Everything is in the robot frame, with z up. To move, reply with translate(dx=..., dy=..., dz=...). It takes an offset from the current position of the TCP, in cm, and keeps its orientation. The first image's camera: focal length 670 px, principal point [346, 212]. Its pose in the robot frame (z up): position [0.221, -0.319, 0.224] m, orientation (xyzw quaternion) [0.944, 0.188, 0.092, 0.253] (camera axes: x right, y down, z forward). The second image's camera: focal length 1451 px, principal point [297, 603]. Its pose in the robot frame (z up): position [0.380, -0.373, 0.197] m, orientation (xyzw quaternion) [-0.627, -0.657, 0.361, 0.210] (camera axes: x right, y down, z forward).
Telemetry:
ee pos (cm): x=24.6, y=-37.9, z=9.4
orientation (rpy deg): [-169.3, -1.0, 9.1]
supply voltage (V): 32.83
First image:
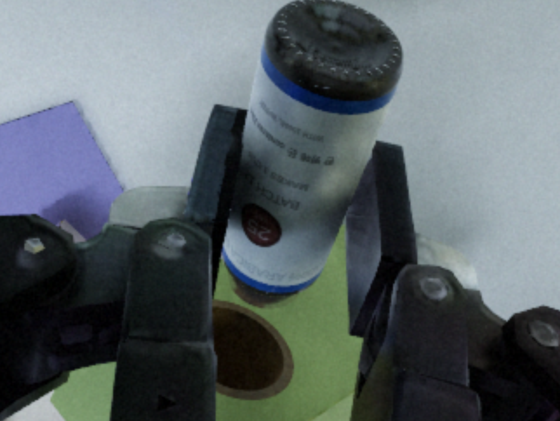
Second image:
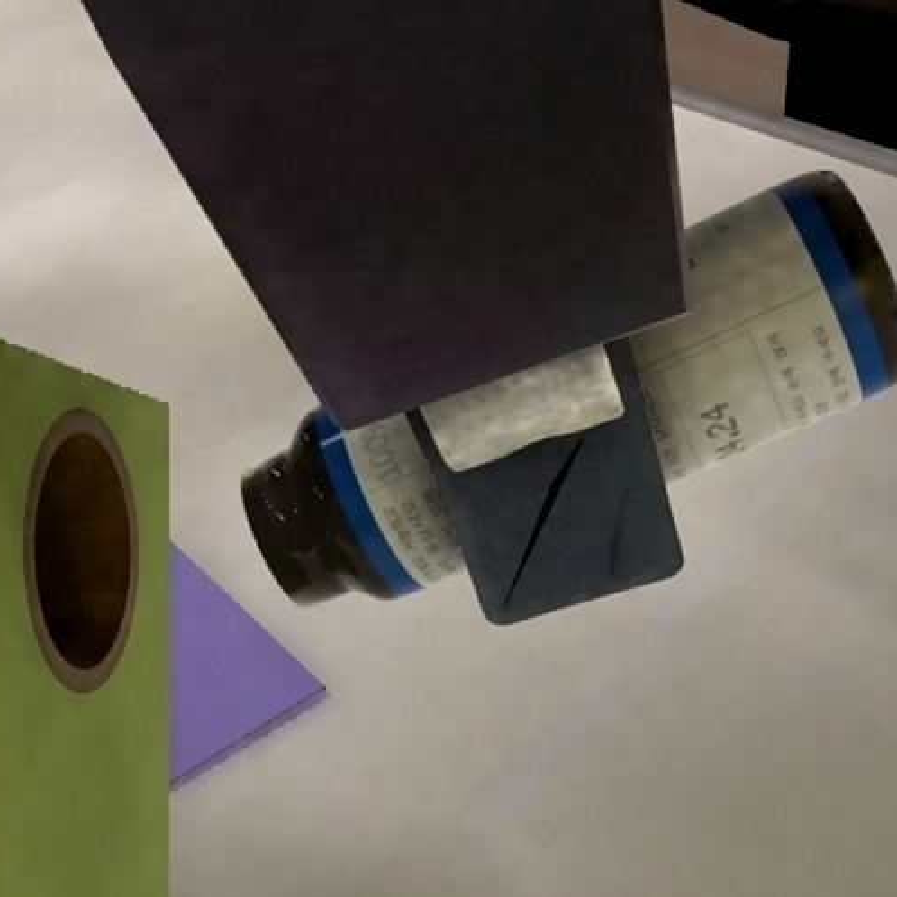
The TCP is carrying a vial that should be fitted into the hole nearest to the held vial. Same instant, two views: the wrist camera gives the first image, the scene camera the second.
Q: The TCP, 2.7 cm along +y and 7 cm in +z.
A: translate(dx=0.0, dy=2.7, dz=7.0)
